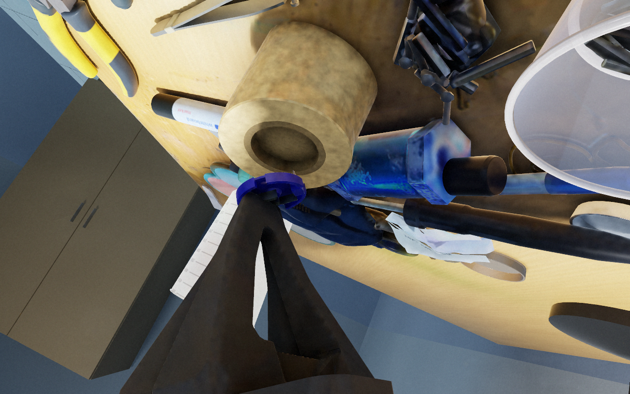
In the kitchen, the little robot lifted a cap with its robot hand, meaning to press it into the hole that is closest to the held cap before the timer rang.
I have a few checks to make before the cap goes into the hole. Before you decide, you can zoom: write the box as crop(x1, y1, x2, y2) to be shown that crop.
crop(200, 100, 360, 260)
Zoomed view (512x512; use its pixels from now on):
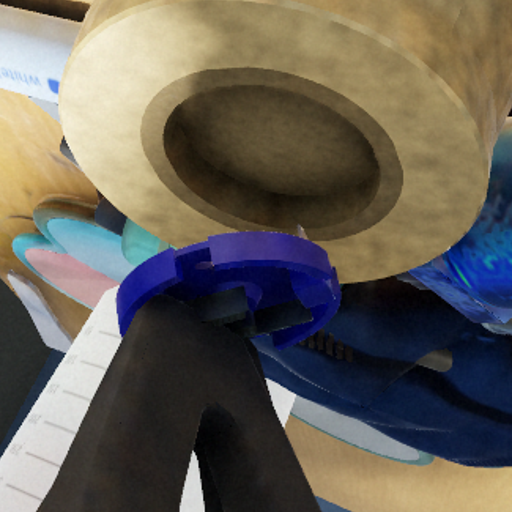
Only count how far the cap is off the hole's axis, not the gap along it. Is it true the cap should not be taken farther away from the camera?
No
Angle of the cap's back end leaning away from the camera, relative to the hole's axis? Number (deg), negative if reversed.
1
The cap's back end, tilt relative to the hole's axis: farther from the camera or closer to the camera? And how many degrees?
1 degree farther
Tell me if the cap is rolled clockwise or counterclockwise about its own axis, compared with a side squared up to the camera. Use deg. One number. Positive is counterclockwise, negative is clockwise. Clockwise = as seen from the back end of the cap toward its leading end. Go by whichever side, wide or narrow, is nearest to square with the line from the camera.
14
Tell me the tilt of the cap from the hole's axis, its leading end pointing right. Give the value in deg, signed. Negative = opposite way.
-22
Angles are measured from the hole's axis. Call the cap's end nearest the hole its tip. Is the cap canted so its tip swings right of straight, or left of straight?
Left
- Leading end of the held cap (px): (220, 254)
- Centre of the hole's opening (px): (271, 162)
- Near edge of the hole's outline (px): (291, 91)
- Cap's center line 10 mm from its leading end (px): (233, 325)
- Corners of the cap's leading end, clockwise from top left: (133, 273), (299, 223), (307, 236), (144, 284)
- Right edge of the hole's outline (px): (377, 192)
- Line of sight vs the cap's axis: 61 degrees
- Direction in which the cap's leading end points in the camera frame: [-0.21, -0.88, 0.43]
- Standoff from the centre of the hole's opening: 17 mm
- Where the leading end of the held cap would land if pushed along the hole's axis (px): (250, 148)
